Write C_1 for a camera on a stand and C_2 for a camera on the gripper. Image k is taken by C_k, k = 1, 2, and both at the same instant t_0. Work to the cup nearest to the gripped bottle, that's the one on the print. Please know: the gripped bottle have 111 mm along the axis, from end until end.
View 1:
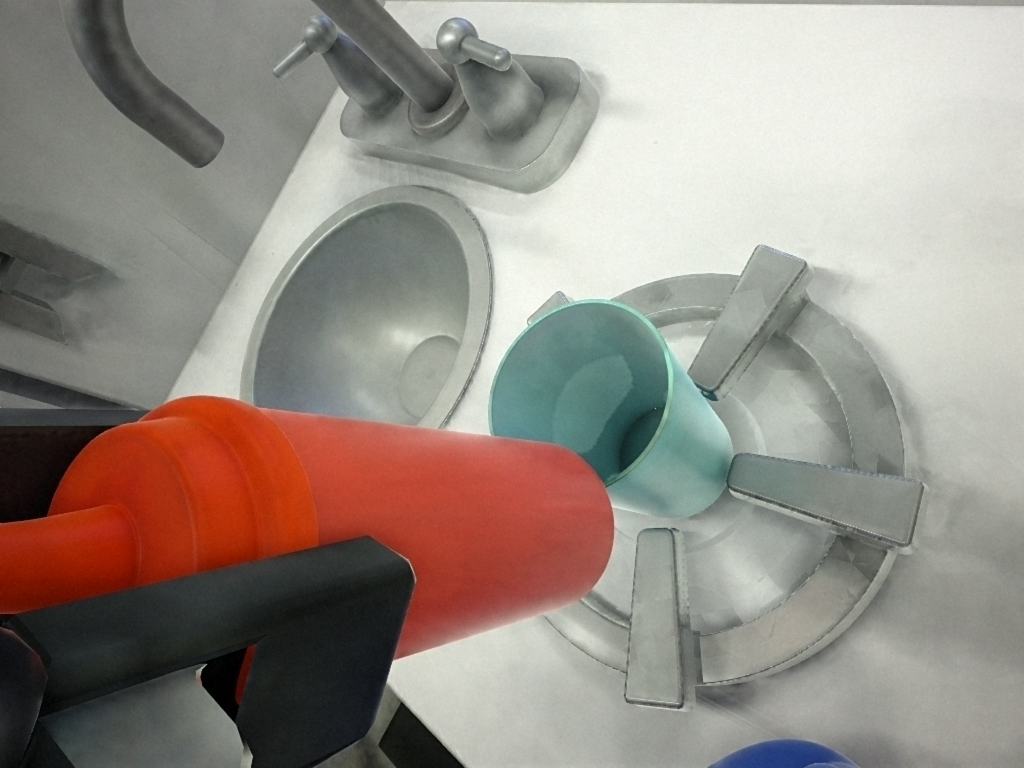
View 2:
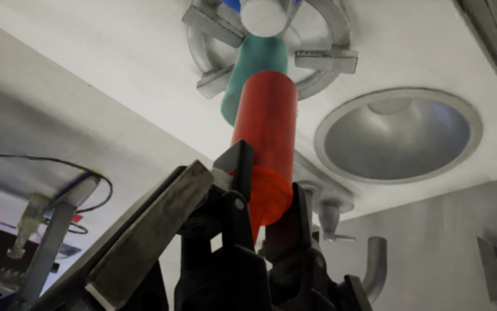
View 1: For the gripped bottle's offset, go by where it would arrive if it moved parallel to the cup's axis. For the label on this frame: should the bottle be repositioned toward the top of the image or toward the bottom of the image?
Top
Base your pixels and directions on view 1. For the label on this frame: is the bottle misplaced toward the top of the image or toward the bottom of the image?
Bottom
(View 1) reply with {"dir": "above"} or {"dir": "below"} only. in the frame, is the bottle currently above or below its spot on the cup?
{"dir": "below"}
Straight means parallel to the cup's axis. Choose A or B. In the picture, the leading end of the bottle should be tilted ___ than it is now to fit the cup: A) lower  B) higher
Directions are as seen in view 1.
A
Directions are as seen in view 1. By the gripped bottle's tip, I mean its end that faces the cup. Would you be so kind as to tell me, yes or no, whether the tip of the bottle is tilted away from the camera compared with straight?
Yes
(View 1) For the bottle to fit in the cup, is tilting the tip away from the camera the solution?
No
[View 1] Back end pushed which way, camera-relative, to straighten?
Away from the camera.
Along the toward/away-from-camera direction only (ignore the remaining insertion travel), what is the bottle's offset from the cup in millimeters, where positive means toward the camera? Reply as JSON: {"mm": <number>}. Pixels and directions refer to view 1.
{"mm": 12.9}
